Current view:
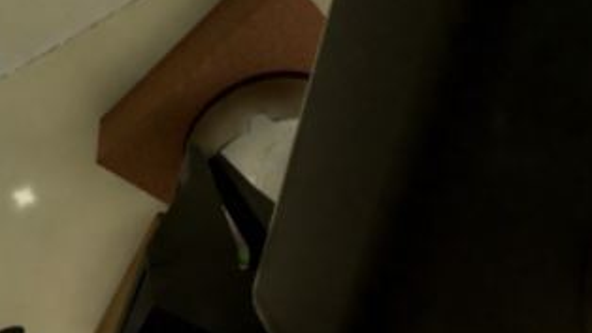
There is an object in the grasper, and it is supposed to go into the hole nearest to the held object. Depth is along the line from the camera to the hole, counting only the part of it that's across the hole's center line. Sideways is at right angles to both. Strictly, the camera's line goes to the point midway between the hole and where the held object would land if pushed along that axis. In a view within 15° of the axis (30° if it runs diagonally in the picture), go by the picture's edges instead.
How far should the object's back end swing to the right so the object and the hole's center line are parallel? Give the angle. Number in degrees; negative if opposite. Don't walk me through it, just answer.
1
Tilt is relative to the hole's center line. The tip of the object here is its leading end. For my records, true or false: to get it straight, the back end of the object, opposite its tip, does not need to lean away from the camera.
False
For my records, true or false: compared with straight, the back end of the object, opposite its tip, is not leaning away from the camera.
True
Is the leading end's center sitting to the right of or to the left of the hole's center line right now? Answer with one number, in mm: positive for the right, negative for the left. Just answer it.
-0.5
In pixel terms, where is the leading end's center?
[272, 156]
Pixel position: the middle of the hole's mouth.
[271, 149]
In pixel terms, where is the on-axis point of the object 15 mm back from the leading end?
[280, 177]
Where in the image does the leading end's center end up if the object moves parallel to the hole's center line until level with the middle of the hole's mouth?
[269, 149]
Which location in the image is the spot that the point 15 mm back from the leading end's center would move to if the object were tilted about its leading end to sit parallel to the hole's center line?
[281, 178]
